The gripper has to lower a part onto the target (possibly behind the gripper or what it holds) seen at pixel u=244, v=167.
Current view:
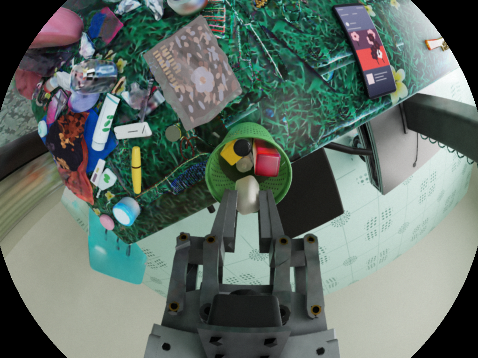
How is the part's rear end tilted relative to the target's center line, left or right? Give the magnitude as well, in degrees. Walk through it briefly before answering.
Leading end at (247, 184)
30 mm back along its center line: (247, 205)
If it were straight, that would be at (247, 200)
The difference has a component of 0.4 px right
At about 1.08 px/mm, that's 0.4 / 1.08 = 0.4 mm
Its rear end leans asin(0.4 / 30) = 1° that way, so its leading end points left
Answer: Right, 1 deg

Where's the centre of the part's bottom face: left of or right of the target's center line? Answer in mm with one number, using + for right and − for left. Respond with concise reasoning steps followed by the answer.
Leading end at (247, 184), target at (244, 167)
Gap along the axis ≈ 37.0 mm
Pushed straight on, it lands at (247, 170)
Its miss has a component of 3.8 px right
Scale that way ≈ 0.8 px/mm
Offset = 3.8 / 0.8 = 4.7 mm
Answer: +4.7

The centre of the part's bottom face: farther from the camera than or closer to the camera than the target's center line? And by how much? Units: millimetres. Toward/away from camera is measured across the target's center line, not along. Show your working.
Leading end at (247, 184), target at (244, 167)
Gap along the axis ≈ 37.0 mm
Pushed straight on, it lands at (247, 170)
Its miss has a component of 2.7 px farther from the camera
Scale that way ≈ 0.73 px/mm
Offset = 2.7 / 0.73 = 3.7 mm
Answer: Farther, 3.7 mm

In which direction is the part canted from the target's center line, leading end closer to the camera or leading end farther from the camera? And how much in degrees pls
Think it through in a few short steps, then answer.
If it were straight, the part would be seen about 29° from end-on
It's seen about 42° from end-on
Its rear end leans 42 - 29 = 13° farther from the camera, so its leading end points closer to the camera
Answer: Closer, 13 deg
